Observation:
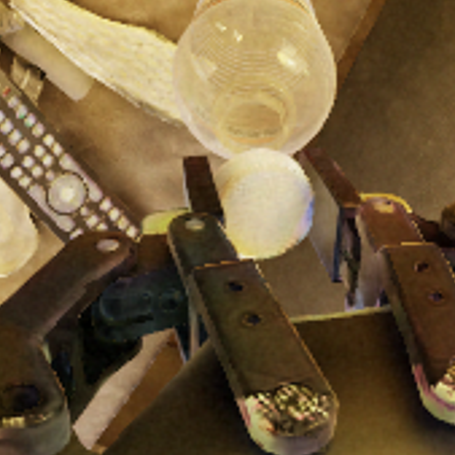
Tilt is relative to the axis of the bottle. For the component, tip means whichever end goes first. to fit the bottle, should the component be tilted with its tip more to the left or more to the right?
right

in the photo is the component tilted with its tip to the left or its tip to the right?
left

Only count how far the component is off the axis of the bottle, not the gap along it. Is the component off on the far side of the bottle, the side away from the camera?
Yes

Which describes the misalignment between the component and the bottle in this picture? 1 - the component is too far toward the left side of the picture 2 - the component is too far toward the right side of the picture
2
